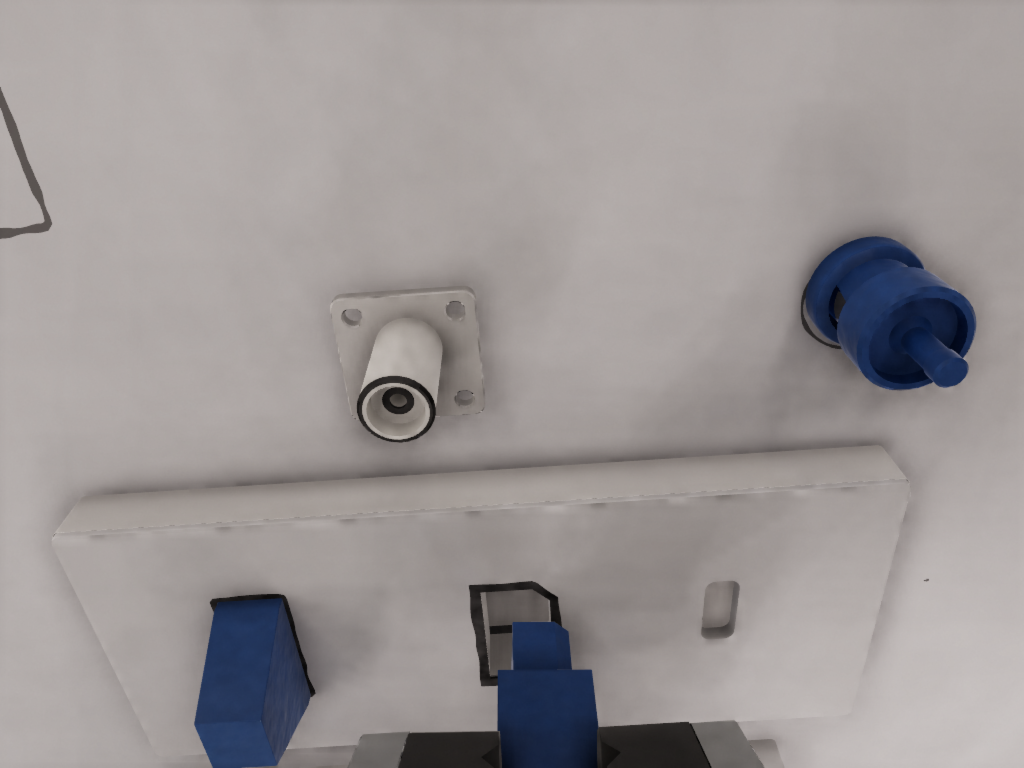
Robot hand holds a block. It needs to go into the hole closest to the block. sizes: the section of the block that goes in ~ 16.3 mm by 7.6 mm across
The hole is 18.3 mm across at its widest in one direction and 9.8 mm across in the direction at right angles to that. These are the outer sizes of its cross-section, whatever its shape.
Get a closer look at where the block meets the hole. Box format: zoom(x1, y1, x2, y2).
zoom(440, 498, 710, 768)
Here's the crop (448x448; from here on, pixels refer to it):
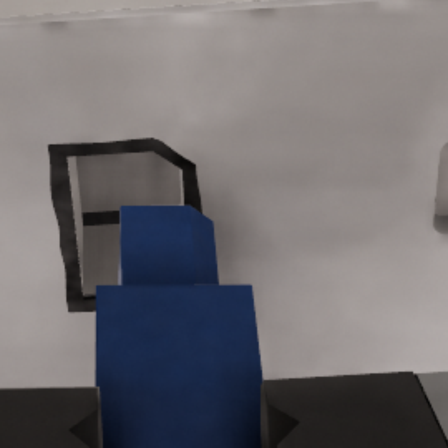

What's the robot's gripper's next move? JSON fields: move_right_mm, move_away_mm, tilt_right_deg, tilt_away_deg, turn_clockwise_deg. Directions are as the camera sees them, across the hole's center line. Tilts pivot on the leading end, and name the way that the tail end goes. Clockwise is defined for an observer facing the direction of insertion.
{"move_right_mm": -2.7, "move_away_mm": 0.7, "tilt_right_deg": 1, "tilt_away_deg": -4, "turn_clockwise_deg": -4}

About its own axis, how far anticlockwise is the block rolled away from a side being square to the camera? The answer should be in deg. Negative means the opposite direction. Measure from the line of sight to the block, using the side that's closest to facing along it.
-4

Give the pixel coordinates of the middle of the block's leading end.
[163, 266]

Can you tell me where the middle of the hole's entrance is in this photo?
[130, 227]

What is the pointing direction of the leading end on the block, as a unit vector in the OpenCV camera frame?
[-0.01, -0.57, 0.82]

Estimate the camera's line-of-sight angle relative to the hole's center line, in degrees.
49 degrees

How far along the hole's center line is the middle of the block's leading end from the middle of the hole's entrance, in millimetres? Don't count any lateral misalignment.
4.9 mm

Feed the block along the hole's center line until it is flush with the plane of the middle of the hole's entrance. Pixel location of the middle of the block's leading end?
[160, 220]

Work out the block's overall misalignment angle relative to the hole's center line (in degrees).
4 degrees
